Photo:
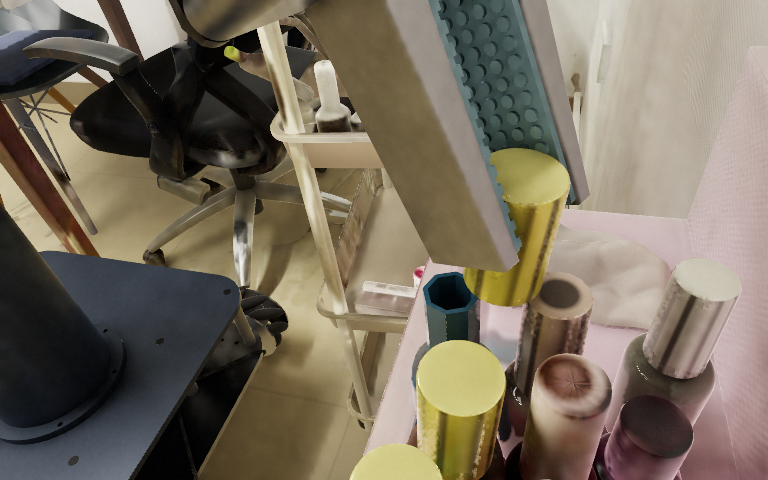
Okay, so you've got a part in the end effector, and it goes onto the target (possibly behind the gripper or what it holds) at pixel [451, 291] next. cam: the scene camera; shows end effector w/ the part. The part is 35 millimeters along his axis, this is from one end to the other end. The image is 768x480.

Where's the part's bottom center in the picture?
(502, 276)

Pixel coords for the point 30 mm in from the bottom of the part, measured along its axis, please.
(519, 191)

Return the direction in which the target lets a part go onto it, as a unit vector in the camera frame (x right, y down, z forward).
[0.11, 0.74, 0.66]

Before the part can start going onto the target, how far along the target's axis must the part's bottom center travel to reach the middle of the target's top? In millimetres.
5.8 mm

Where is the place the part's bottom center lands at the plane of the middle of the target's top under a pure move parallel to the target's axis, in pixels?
(501, 291)

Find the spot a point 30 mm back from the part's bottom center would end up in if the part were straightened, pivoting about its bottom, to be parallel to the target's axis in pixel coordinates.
(507, 186)

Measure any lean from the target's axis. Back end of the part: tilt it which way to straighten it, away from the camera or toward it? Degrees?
Away from the camera, 3°

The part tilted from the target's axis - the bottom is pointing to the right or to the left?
left

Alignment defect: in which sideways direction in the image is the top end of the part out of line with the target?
Right

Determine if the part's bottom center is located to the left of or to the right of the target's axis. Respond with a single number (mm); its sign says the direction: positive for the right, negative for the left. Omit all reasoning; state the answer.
+13.8

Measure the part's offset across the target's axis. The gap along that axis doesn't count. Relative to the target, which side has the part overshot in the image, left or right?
Right
